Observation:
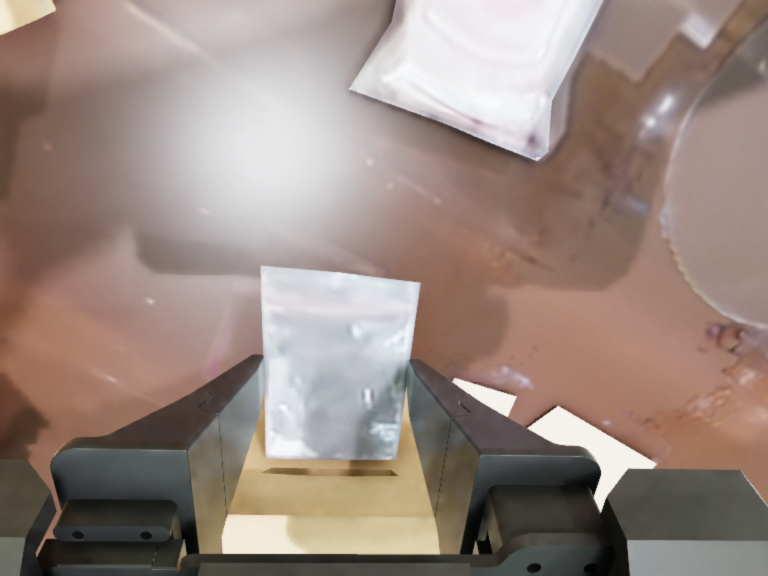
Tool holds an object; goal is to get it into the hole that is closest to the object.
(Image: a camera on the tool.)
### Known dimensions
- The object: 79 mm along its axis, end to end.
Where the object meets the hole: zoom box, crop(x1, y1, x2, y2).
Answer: crop(180, 190, 530, 540)
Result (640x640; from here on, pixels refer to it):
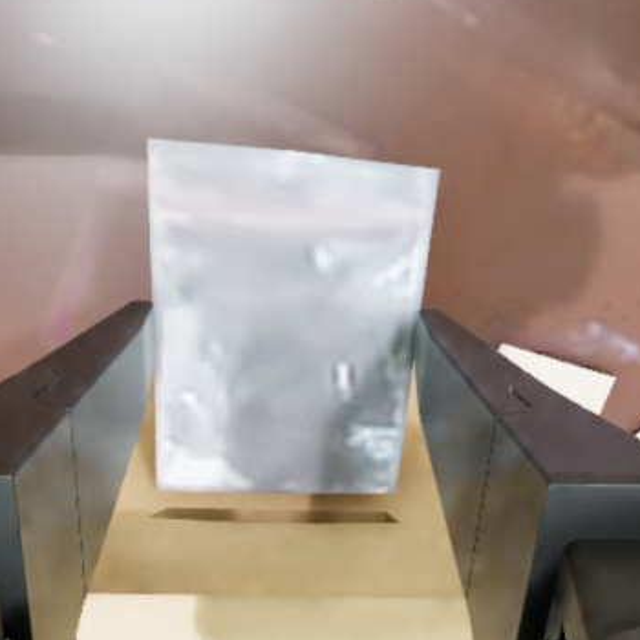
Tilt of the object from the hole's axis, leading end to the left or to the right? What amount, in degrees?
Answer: 1° right
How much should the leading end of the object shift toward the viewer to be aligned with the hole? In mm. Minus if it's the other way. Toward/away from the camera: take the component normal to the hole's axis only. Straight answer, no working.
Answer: 3.1
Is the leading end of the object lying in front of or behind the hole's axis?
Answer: behind
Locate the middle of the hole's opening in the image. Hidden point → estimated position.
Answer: (275, 516)
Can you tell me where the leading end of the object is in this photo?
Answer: (277, 492)
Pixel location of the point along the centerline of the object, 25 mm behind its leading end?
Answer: (279, 395)
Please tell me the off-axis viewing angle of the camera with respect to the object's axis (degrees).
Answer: 45
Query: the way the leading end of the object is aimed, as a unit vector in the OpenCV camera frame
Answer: [-0.06, 0.87, 0.49]
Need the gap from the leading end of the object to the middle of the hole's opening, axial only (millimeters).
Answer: 3.6
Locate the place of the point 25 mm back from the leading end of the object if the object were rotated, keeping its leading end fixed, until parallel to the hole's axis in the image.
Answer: (282, 395)
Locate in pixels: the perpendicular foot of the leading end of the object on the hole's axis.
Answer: (275, 503)
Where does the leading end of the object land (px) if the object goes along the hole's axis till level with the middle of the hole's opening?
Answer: (276, 505)
